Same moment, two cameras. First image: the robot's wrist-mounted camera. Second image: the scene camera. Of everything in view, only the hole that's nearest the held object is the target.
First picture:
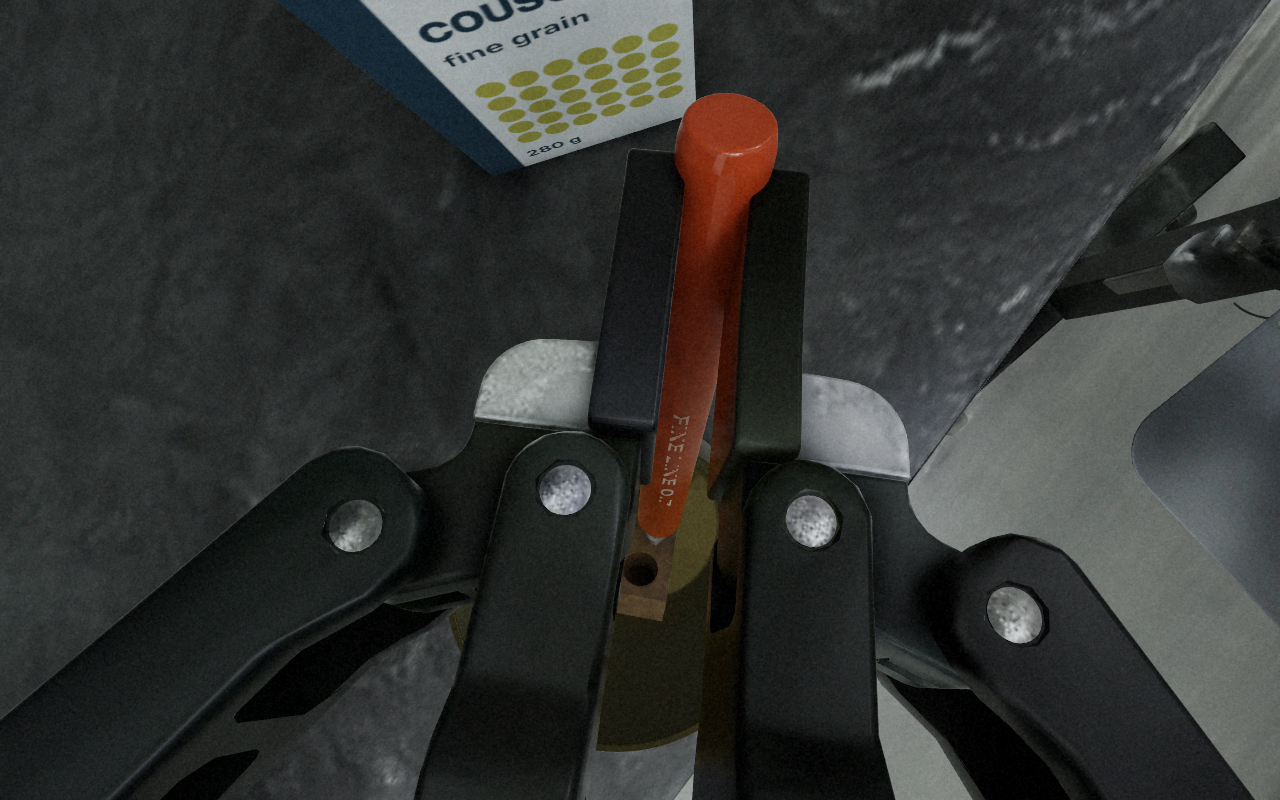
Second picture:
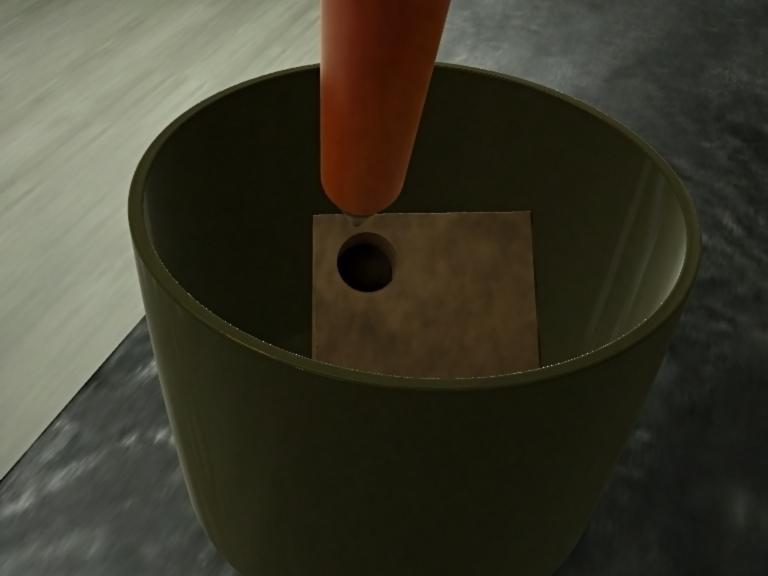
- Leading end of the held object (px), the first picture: [654, 543]
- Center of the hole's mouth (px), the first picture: [640, 568]
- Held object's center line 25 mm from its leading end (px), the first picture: [659, 513]
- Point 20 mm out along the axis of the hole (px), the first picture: [643, 545]
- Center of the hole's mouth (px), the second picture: [367, 262]
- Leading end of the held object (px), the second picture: [356, 222]
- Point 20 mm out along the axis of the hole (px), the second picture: [374, 242]
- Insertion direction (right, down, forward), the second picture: [-0.08, 0.14, 0.99]
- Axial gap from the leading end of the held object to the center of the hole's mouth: 27.1 mm
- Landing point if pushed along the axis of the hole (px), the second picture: [349, 252]
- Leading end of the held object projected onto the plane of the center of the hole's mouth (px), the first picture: [649, 576]
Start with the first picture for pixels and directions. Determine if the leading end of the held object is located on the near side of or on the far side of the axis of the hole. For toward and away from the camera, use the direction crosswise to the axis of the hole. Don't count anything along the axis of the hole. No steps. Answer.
Near side
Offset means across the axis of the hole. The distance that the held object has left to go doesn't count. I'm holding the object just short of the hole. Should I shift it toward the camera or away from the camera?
I should shift it away from the camera.
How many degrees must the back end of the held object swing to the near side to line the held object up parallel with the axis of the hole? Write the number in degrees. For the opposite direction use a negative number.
-5
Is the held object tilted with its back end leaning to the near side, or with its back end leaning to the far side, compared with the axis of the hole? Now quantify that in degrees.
Near side, 5 deg
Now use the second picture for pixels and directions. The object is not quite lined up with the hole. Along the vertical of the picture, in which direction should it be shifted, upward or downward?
Downward
